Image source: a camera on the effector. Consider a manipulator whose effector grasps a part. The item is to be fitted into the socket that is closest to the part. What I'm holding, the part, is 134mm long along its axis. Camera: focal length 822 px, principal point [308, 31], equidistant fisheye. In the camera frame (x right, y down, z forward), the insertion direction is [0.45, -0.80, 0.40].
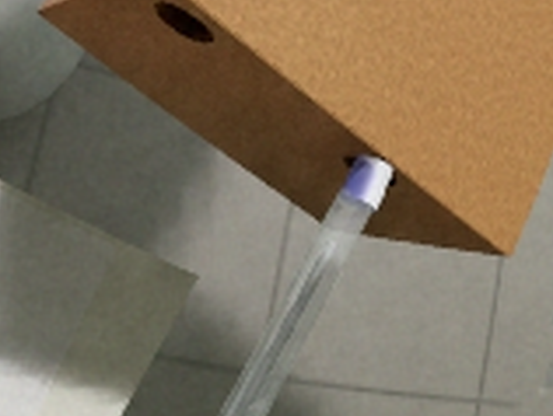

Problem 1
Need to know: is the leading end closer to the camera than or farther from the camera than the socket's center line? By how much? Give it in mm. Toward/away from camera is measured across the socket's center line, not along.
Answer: Can't tell exactly from this view: somewhere between 11.0 mm closer and 0.0 mm. A closer look or another angle would help.
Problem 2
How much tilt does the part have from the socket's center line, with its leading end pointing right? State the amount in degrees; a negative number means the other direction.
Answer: 0
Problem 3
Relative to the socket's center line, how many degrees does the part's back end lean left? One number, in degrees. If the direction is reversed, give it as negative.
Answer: 0
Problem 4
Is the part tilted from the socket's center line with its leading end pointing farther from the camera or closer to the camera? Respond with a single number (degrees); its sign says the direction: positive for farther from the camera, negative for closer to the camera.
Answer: 1
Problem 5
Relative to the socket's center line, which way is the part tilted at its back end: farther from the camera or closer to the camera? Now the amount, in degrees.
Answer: 1° closer
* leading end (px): [375, 162]
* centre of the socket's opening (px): [370, 171]
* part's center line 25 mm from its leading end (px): [317, 274]
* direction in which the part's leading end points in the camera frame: [0.45, -0.79, 0.42]
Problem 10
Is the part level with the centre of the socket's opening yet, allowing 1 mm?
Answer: yes
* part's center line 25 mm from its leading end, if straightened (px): [318, 275]
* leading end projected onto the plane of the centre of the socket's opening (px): [375, 162]
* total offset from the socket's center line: 6.6 mm
